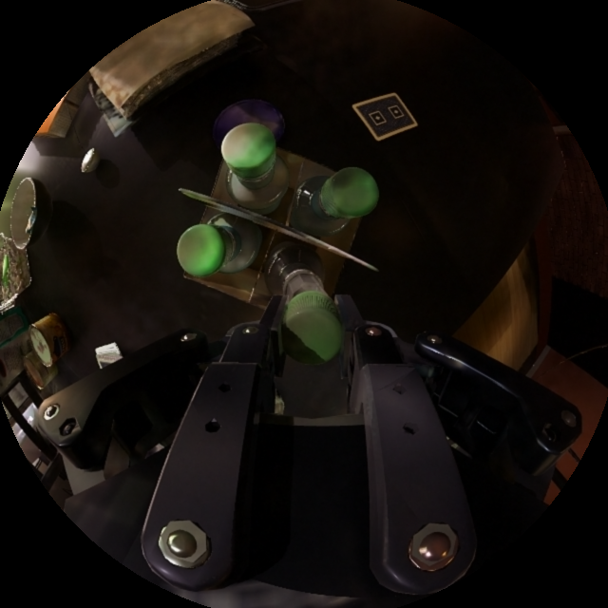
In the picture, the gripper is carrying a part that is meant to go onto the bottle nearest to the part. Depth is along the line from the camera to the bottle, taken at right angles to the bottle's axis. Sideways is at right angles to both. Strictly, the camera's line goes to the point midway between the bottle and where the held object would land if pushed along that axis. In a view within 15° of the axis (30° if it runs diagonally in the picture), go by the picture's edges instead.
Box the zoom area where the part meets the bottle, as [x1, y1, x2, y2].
[250, 260, 350, 360]
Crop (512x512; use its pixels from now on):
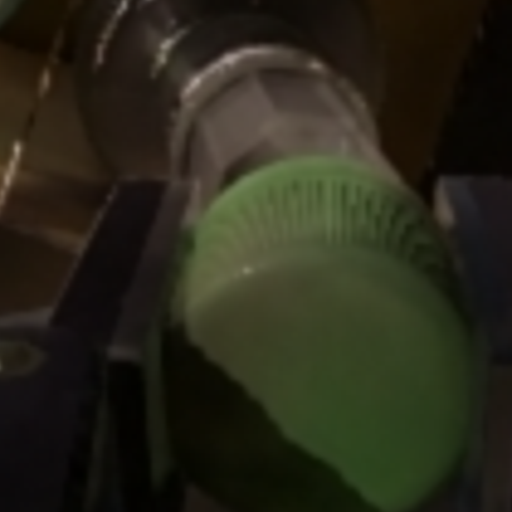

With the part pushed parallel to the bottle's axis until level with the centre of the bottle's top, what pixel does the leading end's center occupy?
[303, 252]

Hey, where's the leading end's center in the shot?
[319, 285]

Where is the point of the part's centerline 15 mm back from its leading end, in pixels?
[319, 359]

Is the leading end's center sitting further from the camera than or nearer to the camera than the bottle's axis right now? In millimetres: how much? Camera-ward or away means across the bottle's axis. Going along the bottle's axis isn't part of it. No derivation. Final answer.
4.0 mm further

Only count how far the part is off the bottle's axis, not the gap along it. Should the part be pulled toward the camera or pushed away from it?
pulled

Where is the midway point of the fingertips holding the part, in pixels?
[318, 275]

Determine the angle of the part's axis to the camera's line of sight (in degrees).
23

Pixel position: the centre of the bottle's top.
[302, 211]

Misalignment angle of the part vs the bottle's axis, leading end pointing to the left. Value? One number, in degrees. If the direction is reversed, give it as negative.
-9

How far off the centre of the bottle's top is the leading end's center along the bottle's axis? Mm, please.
8.8 mm

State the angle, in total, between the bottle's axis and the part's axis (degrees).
10

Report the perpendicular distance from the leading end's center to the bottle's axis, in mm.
4.3
